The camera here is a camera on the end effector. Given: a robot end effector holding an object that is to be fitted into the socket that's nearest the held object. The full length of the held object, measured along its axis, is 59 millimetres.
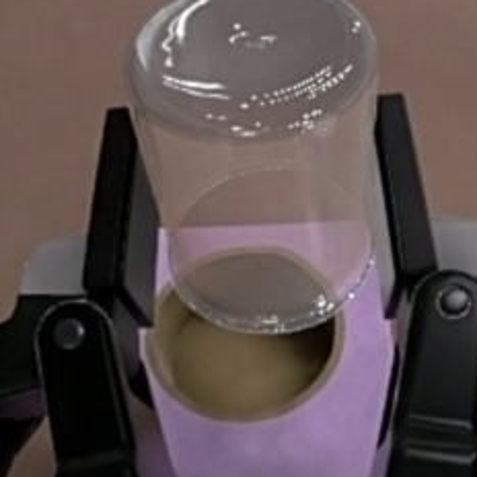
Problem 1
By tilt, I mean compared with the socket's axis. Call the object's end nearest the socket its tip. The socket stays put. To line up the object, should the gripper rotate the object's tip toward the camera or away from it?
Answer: Rotate the tip 1.7° away from the camera.

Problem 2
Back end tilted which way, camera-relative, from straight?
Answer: Away from the camera.

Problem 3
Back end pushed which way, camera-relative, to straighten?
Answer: Toward the camera.

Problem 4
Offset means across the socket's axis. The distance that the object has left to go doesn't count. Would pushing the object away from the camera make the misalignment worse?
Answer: Yes

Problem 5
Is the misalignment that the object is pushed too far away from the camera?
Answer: Yes

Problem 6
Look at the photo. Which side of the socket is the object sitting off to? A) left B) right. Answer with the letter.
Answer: B

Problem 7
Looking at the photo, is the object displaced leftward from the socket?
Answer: No
